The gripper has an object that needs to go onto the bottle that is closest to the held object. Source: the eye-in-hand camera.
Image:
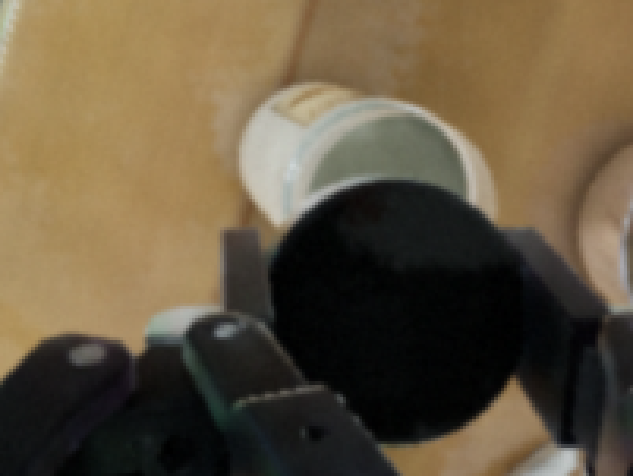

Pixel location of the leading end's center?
(380, 300)

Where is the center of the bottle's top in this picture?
(383, 200)

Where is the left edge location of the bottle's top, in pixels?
(297, 202)

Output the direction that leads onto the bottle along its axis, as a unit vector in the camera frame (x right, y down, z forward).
[-0.08, -0.11, 0.99]

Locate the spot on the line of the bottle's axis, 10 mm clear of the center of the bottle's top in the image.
(397, 209)

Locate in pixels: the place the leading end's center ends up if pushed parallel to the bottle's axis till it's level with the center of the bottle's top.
(332, 253)

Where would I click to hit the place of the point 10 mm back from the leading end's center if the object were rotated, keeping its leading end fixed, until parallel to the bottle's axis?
(397, 317)

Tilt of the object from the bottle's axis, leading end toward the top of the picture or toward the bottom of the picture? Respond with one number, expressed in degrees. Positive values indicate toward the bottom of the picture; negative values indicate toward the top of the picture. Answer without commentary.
+6

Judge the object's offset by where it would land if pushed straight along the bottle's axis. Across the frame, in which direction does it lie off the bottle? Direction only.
left

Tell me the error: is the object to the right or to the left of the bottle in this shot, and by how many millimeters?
To the left, 10.9 millimeters

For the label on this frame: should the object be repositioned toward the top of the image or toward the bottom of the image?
Top

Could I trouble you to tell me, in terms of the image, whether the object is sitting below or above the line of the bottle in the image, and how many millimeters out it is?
Below, 11.4 mm

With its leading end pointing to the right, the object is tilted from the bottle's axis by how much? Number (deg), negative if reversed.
+5
